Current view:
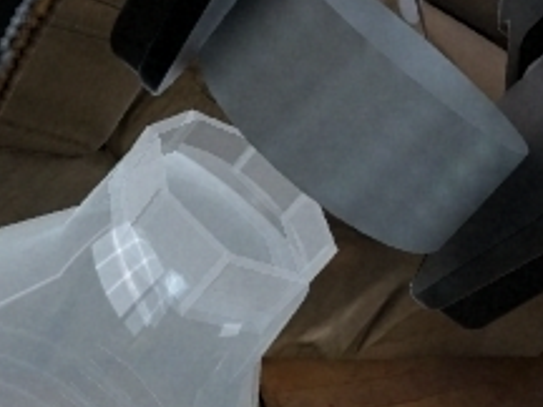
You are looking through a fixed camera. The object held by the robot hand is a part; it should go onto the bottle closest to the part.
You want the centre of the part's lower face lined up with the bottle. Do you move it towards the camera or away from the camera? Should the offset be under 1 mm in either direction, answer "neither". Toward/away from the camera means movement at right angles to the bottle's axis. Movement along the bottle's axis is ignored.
away
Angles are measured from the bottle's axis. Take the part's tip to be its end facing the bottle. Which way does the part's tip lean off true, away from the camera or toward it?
Toward
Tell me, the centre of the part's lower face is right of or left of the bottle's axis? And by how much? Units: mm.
right, 2.9 mm
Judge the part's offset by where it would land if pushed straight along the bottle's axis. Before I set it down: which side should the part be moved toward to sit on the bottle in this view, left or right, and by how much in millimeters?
Left, 2.9 millimeters
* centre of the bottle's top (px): x=245, y=191
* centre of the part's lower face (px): x=327, y=140
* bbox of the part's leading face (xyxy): [199, 40, 444, 253]
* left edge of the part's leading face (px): x=209, y=41
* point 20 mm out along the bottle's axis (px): x=363, y=51
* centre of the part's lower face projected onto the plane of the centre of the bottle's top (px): x=256, y=220
